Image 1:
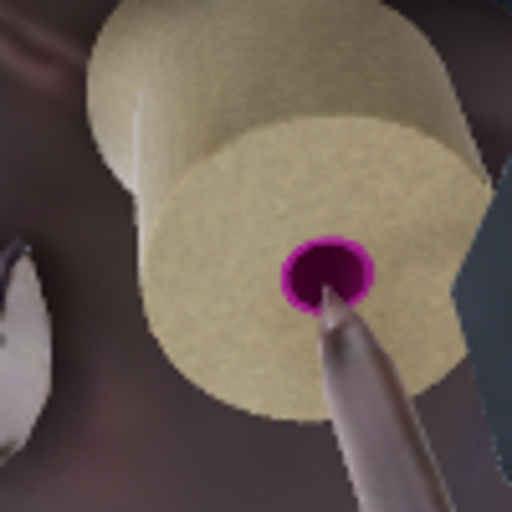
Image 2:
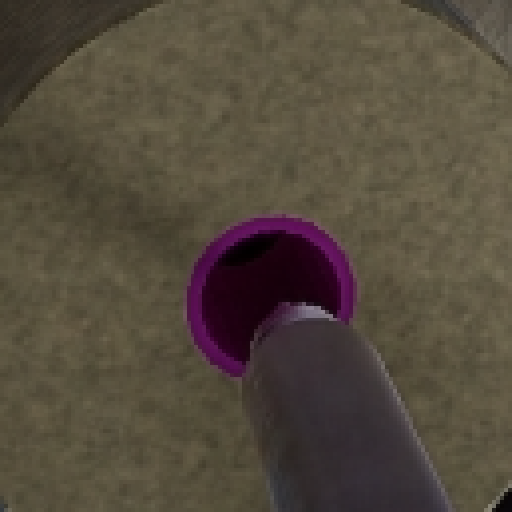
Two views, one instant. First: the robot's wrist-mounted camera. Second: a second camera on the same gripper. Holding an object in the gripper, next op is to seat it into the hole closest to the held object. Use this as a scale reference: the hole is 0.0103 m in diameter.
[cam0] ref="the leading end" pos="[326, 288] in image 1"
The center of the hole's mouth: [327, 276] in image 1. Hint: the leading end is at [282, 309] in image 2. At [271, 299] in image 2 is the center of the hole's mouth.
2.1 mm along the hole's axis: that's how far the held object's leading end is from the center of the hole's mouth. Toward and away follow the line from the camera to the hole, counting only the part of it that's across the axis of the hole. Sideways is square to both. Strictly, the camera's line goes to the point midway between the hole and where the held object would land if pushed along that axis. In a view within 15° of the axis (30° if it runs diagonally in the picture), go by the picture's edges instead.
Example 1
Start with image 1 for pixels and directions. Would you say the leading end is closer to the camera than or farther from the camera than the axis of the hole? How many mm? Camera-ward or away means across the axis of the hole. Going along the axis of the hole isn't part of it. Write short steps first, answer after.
Image 1: leading end at [326, 288], hole at [327, 276]
Image 2: leading end at [282, 309], hole at [271, 299]
Let g be the gap along the axis, d the offset away from image 1's camera, and s the offset to the right in image 1
s ≈ -0.4 mm
In image 1 it looks 1.4 mm out along the axis: 0.56 g + 0.83 d = 1.4
In image 2 it looks 0.5 mm across the axis (right is positive): 0.92 d - 0.38 s = 0.5
Solving: g = 1.9 mm, d = 0.4 mm
Answer: Farther, 0.4 mm
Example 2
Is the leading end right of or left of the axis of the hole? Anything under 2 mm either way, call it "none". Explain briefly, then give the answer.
Leading end at [326, 288], hole at [327, 276]
Gap along the axis ≈ 2.1 mm
Pushed straight in, it lands at [324, 279]
Its miss has a component of 3.2 px left
Scale that way ≈ 7.52 px/mm
Offset = 3.2 / 7.52 = 0.4 mm
Answer: none
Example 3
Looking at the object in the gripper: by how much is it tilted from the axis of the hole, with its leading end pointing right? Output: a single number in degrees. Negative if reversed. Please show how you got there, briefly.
Leading end at [326, 288]
30 mm back along its center line: [376, 425]
If it were straight, that would be at [357, 427]
The difference has a component of 19.2 px right
At about 8.44 px/mm, that's 19.2 / 8.44 = 2.3 mm
Its tail end leans asin(2.3 / 30) = 4° that way, so its leading end points left
Answer: -4
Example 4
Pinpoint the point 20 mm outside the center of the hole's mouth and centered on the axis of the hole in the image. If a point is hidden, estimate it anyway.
[347, 364]
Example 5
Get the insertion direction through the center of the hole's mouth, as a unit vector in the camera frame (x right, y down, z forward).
[-0.15, -0.46, 0.88]
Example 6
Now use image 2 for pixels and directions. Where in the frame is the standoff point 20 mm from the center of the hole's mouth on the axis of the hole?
[313, 393]
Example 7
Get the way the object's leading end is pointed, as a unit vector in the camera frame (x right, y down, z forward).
[-0.19, -0.06, 0.98]
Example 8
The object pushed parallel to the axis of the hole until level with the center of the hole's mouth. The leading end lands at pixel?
[278, 300]
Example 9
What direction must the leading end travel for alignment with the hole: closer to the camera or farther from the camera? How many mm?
Closer, 0.3 mm
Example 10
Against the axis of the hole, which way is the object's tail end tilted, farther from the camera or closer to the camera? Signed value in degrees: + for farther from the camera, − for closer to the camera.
-4
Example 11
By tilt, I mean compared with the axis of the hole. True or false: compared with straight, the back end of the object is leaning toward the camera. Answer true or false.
true
